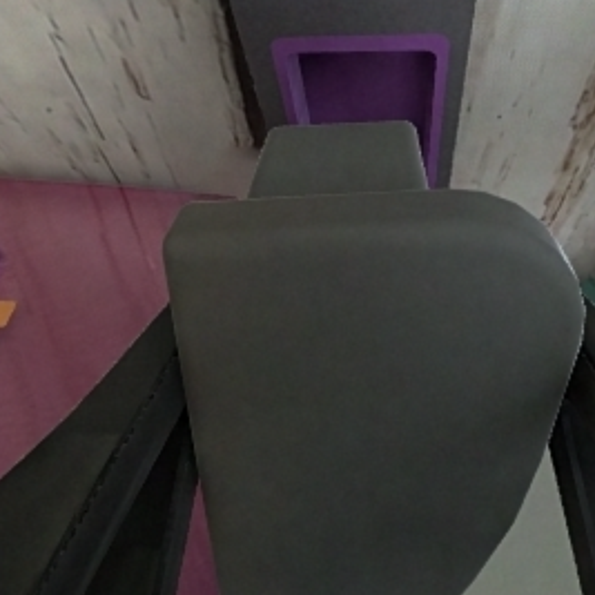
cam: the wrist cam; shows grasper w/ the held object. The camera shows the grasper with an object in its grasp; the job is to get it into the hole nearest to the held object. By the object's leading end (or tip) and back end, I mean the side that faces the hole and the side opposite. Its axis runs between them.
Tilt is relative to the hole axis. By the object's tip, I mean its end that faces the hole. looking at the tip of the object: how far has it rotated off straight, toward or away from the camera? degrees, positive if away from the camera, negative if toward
+26°

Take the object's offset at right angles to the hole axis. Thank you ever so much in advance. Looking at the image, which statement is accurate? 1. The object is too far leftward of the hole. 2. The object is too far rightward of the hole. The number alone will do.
1

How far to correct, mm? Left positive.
-3 mm

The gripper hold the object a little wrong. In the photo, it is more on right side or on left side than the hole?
Left side
